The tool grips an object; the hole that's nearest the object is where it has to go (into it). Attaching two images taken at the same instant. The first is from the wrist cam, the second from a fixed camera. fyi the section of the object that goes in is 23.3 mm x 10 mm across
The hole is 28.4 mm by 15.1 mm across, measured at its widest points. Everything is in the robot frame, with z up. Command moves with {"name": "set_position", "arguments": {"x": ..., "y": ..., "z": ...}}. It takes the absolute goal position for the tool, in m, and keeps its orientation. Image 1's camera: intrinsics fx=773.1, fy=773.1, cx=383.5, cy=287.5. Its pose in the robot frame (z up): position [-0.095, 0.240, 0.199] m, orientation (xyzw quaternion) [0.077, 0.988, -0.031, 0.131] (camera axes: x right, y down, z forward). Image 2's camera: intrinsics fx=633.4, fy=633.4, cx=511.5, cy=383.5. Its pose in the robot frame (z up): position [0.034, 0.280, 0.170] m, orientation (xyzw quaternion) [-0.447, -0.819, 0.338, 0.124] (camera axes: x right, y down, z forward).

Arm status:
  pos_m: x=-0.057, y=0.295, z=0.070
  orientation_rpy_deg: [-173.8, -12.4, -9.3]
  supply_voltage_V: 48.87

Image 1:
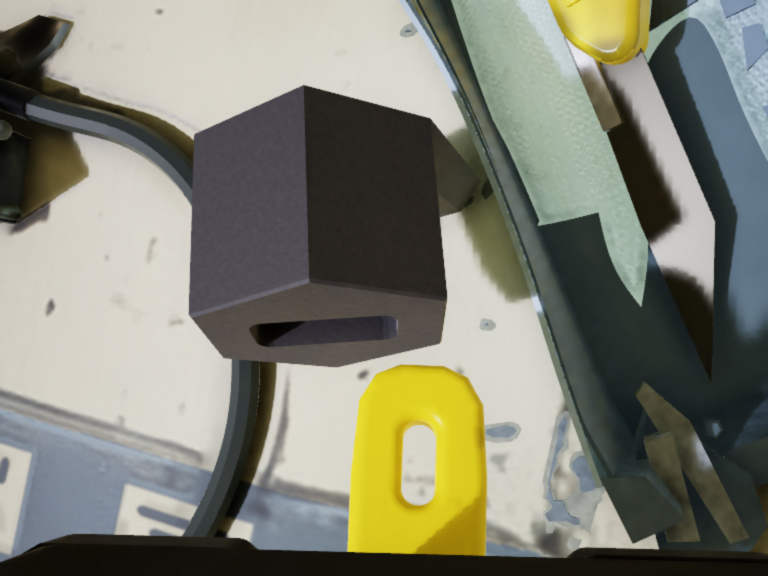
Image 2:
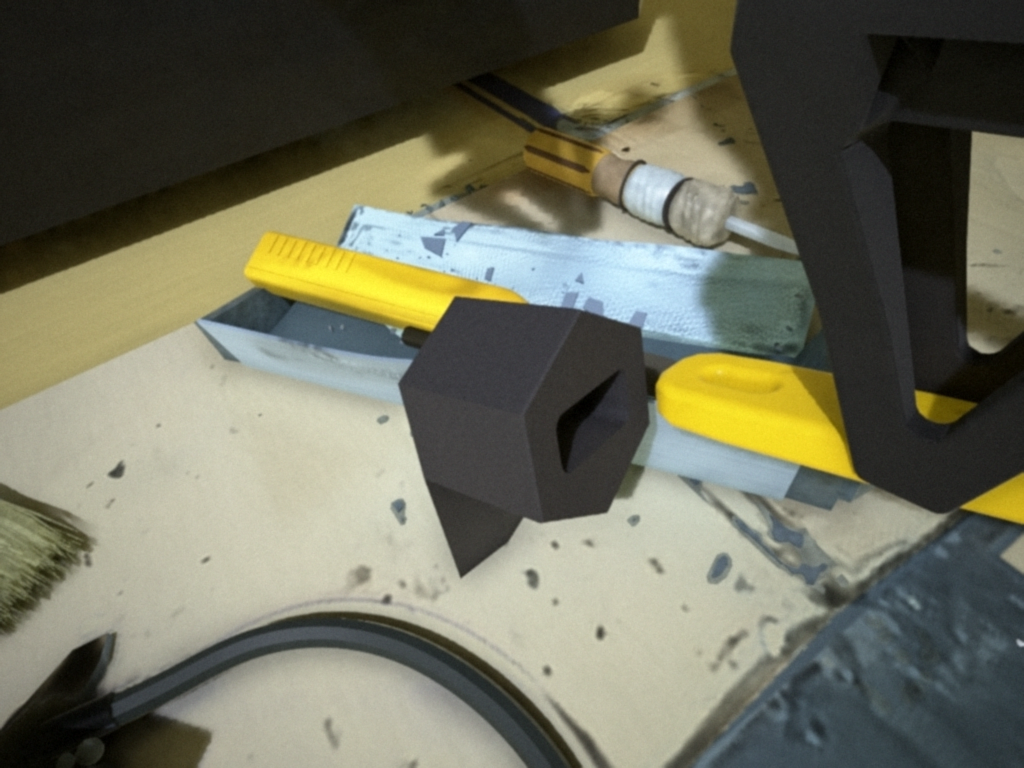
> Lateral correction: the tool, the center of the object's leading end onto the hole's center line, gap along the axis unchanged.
{"name": "set_position", "arguments": {"x": -0.039, "y": 0.294, "z": 0.072}}
